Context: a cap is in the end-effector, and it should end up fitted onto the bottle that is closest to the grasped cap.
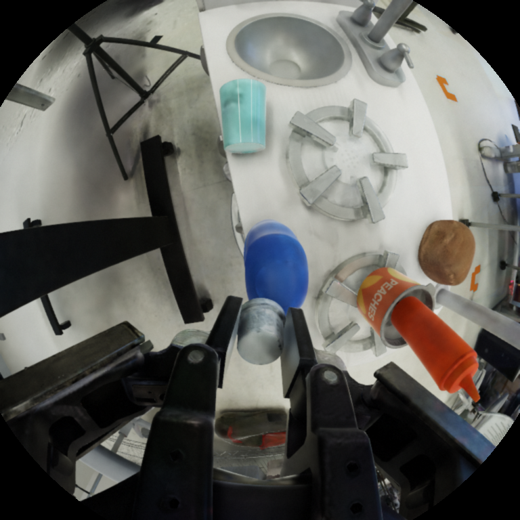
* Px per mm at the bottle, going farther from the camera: 1.7
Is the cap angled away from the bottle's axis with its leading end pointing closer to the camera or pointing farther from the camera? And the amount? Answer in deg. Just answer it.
2 degrees closer
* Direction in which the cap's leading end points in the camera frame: [0.02, -0.23, 0.97]
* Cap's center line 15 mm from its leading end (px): (260, 336)
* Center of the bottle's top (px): (280, 294)
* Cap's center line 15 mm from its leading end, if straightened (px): (261, 335)
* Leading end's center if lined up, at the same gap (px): (282, 302)
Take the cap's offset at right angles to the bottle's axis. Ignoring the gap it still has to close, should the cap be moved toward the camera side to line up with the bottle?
Yes
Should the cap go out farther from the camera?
No
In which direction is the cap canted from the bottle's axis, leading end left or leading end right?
Right
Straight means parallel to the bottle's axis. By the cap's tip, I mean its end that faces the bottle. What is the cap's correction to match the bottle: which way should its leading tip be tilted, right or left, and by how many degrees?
Left, 2 degrees
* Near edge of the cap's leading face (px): (257, 297)
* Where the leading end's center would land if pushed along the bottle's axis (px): (260, 311)
